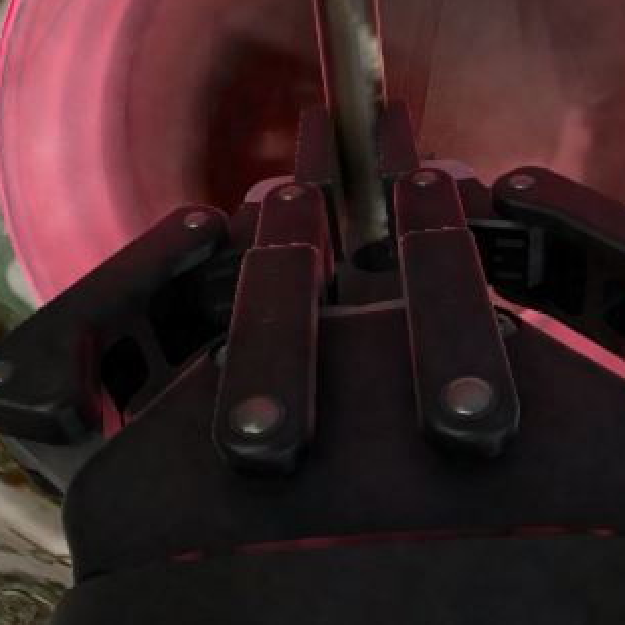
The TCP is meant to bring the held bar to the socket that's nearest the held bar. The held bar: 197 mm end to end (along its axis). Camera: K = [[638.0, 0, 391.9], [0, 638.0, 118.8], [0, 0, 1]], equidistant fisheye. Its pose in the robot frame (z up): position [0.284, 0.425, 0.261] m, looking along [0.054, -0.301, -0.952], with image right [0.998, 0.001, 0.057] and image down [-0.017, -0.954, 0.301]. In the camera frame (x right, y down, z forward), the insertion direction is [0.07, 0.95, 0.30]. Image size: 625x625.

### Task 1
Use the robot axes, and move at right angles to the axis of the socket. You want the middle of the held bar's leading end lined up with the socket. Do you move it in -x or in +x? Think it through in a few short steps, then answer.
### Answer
Move right ≈ 1.8 mm, along [1.00, 0.07, -0.01]
Move away from the camera ≈ -1.6 mm, along [-0.01, 0.00, -1.00]
x: 1.8 × 1.0 + -1.6 × -0.01 = 1.8 mm
Final answer: +x

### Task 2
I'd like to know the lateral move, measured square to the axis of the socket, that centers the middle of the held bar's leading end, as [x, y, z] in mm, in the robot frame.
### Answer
[1.8, 0.1, 1.5]

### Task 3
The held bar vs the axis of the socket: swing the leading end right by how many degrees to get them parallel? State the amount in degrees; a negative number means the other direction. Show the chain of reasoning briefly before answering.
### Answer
Leading end at (372, 235)
50 mm back along its center line: (351, 58)
If it were straight, that would be at (356, 54)
The difference has a component of 5.5 px left
At about 4.08 px/mm, that's 5.5 / 4.08 = 1.3 mm
Its rear end leans asin(1.3 / 50) = 1° that way, so its leading end points right
Final answer: -1

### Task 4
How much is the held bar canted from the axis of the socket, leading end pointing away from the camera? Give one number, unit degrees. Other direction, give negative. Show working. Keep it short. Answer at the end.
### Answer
If it were straight, the held bar would be seen about 62° from end-on
It's seen about 58° from end-on
Its rear end leans 62 - 58 = 4° towards the camera, so its leading end points away from the camera
Final answer: 4

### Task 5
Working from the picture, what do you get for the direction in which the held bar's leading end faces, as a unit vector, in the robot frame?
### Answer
[0.09, -0.99, -0.07]

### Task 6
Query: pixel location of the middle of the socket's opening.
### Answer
(381, 256)

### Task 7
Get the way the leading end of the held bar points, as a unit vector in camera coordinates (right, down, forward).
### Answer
[0.09, 0.93, 0.37]

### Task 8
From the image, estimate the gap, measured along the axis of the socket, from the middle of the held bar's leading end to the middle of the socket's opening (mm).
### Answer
6.2

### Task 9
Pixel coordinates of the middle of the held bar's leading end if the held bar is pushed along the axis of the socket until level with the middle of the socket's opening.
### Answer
(374, 254)
